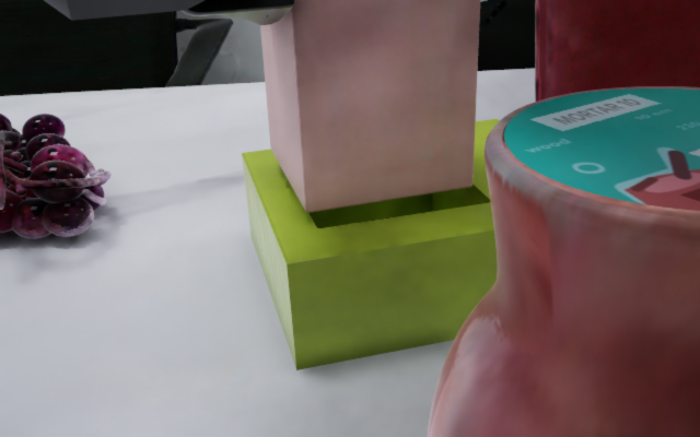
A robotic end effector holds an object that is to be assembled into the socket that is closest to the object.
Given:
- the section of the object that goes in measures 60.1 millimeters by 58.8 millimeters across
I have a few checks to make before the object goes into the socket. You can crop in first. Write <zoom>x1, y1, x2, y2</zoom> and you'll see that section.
<zoom>200, 0, 560, 360</zoom>
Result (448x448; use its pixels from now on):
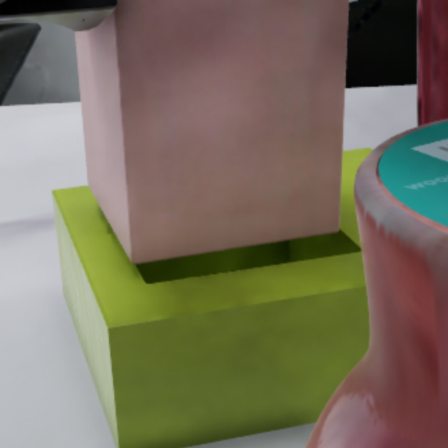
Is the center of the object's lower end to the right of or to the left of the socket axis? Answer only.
left
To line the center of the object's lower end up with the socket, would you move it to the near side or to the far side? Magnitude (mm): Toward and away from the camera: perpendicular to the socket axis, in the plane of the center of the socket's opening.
4 mm to the near side
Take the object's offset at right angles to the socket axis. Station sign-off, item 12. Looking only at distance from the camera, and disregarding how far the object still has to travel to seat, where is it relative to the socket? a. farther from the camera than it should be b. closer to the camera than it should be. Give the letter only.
a
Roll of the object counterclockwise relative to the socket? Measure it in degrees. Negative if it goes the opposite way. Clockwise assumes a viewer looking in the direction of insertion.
2
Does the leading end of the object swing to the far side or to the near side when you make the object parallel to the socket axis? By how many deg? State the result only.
3° to the near side
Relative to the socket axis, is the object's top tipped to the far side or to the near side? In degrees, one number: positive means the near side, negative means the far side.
3
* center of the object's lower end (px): [206, 208]
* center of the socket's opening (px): [224, 227]
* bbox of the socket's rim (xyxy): [103, 181, 363, 285]
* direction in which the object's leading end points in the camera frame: [0.03, 0.88, 0.47]
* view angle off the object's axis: 66°
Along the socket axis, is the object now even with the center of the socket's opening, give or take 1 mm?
no
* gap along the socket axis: 5 mm
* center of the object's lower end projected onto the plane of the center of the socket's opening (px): [207, 223]
